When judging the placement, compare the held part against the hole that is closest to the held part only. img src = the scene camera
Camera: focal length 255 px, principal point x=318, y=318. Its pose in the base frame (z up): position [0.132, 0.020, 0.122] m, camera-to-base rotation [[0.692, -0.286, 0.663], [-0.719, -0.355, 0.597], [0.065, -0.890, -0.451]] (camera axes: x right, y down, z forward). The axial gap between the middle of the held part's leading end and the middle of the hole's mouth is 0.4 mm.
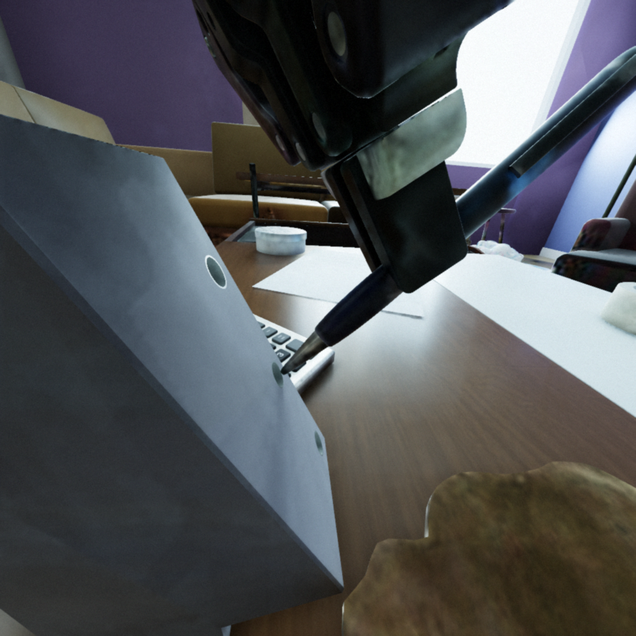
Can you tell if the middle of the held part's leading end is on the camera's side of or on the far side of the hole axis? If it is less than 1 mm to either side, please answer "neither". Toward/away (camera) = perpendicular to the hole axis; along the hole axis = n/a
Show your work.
Leading end at x=281, y=373, hole at x=277, y=374
Gap along the axis ≈ 0.4 mm
Pushed straight in, it lands at x=280, y=373
Its miss has a component of 2.8 px away from the camera
Scale that way ≈ 0.99 px/mm
Offset = 2.8 / 0.99 = 2.8 mm
So: far side
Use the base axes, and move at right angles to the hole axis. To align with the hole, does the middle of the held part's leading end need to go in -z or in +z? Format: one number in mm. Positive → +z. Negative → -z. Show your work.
Move down in the image ≈ -0.1 mm, along [-0.12, -0.67, -0.73]
Move away from the camera ≈ -2.8 mm, along [0.71, 0.45, -0.53]
z: -0.1 × -0.73 + -2.8 × -0.53 = 1.6 mm
So: 1.6
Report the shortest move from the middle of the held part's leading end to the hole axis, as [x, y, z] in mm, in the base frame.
[-2.0, -1.2, 1.6]
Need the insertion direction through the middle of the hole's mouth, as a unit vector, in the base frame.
[-0.69, 0.59, -0.42]
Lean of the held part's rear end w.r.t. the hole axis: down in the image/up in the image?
up
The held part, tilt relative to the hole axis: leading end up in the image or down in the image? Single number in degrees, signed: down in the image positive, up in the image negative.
20
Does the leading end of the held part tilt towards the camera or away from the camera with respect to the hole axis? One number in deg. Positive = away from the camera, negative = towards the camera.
2
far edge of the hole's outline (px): x=281, y=373
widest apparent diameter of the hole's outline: 26 px
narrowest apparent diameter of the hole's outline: 8 px
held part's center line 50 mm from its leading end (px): x=404, y=266
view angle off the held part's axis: 72°
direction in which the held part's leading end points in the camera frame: [-0.75, 0.66, 0.07]
